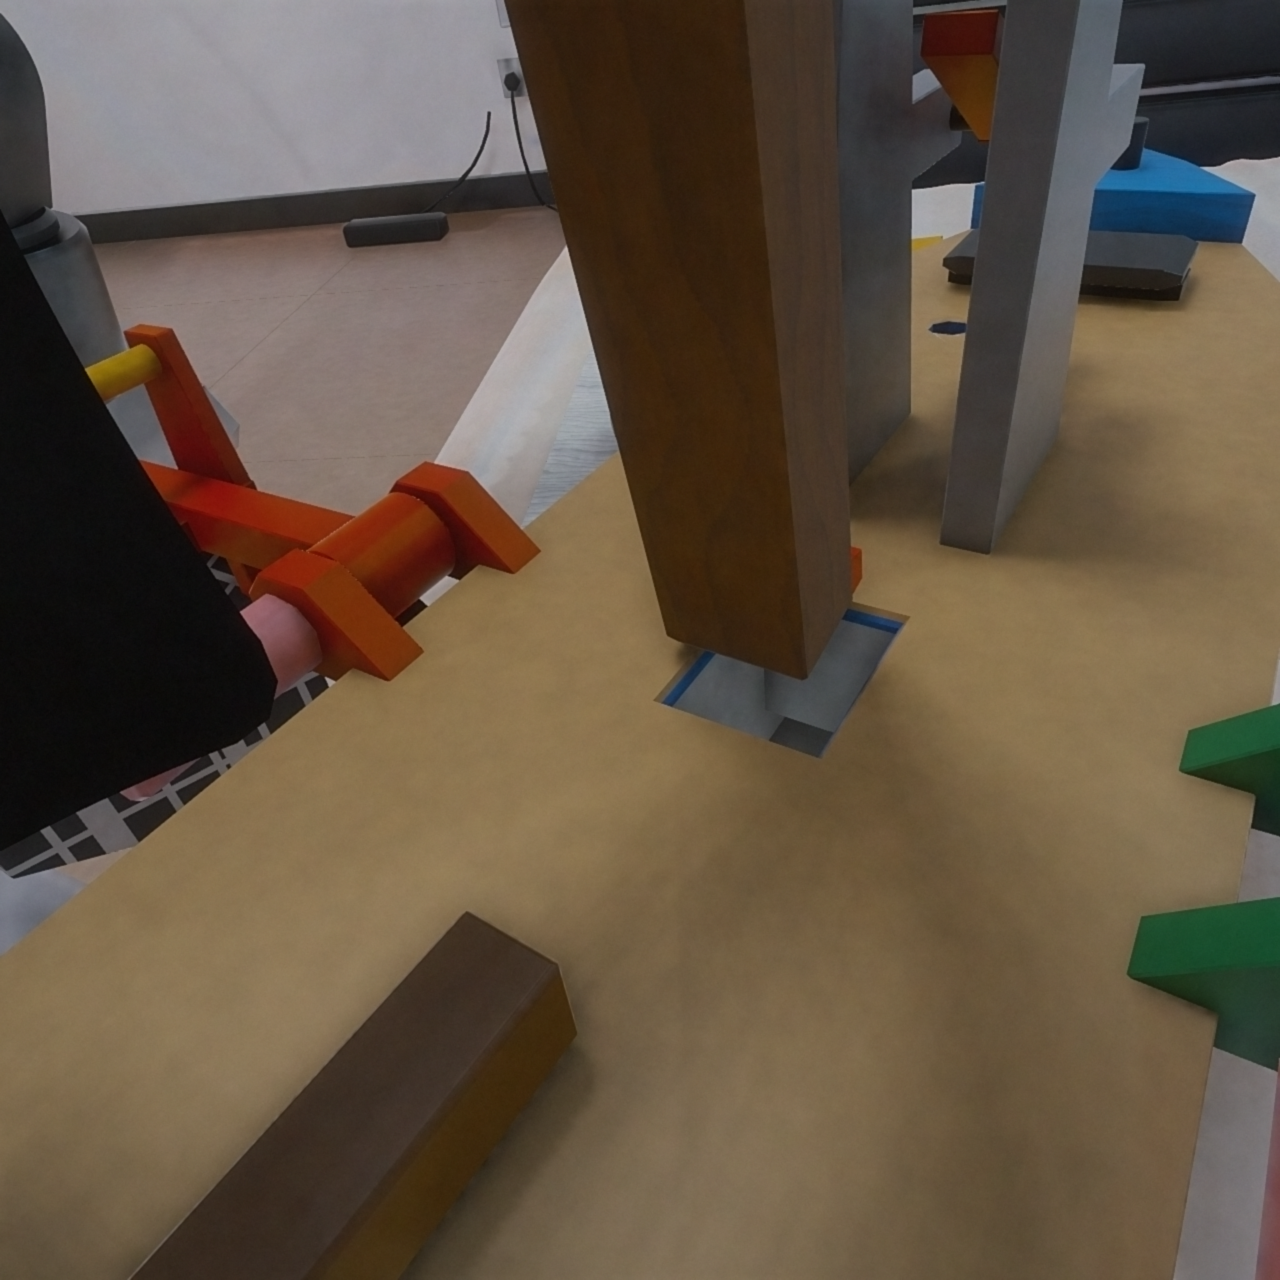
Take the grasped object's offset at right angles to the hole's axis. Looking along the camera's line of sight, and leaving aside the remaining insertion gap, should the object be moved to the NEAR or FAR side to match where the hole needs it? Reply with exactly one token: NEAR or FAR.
NEAR

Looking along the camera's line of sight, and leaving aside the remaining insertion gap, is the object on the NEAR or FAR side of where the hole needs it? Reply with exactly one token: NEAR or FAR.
FAR

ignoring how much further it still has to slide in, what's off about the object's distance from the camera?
it's too far

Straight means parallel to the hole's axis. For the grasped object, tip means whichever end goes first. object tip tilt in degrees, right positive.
4.0

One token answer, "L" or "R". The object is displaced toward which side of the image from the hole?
L

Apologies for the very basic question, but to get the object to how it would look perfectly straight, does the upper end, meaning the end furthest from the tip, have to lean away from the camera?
Yes

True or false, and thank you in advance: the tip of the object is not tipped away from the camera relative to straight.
False

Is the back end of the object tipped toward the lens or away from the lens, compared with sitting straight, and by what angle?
Toward the lens, 9.6°
